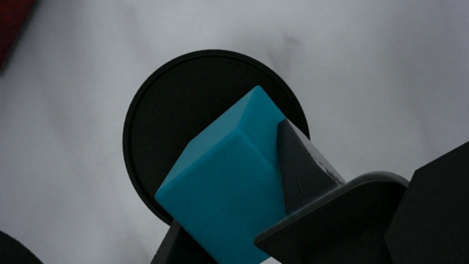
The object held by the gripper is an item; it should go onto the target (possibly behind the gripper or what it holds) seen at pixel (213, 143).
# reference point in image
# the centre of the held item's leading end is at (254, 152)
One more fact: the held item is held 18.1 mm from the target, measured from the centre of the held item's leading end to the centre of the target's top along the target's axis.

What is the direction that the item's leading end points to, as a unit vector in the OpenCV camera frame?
[0.18, -0.42, 0.89]

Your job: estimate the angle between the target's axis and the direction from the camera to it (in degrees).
7

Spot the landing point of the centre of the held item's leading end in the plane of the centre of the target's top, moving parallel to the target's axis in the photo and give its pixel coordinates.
(255, 150)

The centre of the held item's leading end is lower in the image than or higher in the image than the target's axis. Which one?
Lower

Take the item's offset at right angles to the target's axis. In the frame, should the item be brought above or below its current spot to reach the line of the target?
Above

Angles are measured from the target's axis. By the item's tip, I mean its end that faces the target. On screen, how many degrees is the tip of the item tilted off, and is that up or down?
25°, up

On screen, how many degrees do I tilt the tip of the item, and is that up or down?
25°, down

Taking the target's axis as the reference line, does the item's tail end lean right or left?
Left

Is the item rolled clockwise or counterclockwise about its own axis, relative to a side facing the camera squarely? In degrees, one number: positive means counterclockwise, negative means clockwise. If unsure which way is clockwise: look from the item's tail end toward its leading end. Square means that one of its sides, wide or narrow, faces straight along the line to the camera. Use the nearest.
-36

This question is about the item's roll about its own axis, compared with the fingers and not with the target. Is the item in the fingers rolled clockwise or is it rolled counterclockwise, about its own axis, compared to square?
Clockwise
